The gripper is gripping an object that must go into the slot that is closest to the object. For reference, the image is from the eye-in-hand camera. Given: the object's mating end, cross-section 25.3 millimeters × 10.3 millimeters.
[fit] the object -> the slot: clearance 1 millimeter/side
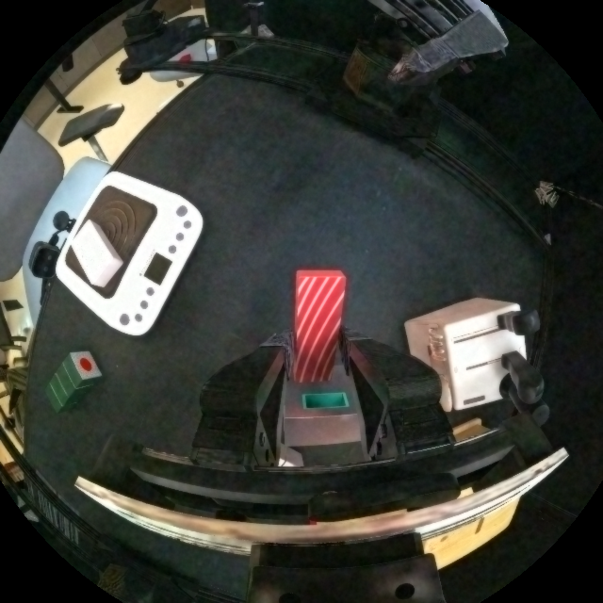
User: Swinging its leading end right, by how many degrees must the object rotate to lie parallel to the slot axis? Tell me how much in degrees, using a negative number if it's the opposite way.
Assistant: 0

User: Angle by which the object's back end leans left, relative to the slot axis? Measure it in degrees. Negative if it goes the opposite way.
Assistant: 0

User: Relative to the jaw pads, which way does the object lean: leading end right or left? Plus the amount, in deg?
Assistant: 5 degrees left

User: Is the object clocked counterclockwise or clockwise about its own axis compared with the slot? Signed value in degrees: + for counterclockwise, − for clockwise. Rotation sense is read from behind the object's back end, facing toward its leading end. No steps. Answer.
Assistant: +2

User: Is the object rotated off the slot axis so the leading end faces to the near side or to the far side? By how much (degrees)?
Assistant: 3 degrees to the far side

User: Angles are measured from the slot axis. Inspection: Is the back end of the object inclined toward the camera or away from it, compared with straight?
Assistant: The back end is inclined 3° toward the camera.

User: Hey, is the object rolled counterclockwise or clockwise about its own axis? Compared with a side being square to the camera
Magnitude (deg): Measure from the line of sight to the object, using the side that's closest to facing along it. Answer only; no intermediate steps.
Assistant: 12 degrees counterclockwise

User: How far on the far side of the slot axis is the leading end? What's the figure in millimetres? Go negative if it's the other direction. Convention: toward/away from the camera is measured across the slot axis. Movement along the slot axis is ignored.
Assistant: +8

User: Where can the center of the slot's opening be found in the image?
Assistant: [325, 400]

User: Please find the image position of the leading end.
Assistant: [312, 376]

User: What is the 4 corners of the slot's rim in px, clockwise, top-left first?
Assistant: [305, 395], [342, 393], [346, 405], [306, 408]

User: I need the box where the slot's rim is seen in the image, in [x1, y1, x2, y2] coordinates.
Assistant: [305, 393, 346, 408]

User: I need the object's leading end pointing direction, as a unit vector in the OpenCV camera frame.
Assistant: [-0.04, 0.89, 0.46]

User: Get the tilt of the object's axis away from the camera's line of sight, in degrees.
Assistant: 45

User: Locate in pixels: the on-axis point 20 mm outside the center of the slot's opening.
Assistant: [328, 380]

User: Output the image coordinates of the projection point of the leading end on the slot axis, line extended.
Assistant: [327, 386]

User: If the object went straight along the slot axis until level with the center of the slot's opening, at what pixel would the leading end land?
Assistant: [310, 390]
